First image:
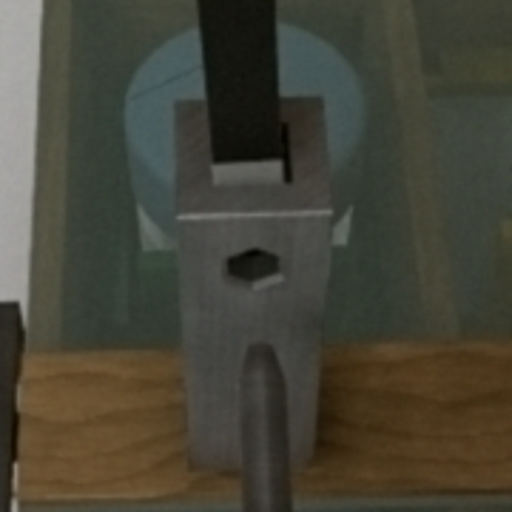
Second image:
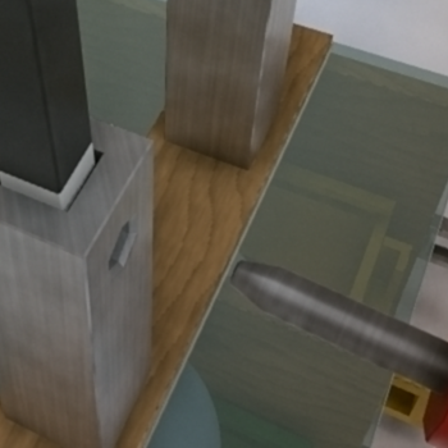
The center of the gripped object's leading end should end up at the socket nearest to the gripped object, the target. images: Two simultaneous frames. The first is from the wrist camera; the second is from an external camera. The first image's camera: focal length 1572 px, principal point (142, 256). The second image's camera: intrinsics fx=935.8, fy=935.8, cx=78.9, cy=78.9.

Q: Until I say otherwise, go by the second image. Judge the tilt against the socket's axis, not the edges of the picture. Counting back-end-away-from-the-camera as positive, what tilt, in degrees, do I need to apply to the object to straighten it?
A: -4 degrees
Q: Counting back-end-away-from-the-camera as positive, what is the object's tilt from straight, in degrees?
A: 4 degrees
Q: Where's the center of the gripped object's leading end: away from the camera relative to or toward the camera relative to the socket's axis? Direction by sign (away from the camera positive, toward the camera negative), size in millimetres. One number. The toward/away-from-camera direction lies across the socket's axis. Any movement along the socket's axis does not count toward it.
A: -4.3
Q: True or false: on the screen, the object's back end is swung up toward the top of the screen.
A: False
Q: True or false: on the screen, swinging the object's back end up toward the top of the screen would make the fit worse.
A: False
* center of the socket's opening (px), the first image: (253, 269)
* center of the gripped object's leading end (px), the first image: (260, 347)
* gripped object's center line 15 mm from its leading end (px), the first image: (265, 458)
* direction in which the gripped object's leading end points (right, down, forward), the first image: [0.00, -0.86, 0.51]
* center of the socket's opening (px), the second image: (122, 247)
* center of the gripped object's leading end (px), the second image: (233, 271)
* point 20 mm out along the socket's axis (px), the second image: (264, 305)
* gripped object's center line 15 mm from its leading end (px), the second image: (350, 324)
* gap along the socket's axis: 15.5 mm
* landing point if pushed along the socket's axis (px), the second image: (121, 226)
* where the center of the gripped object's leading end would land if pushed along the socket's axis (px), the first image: (254, 247)
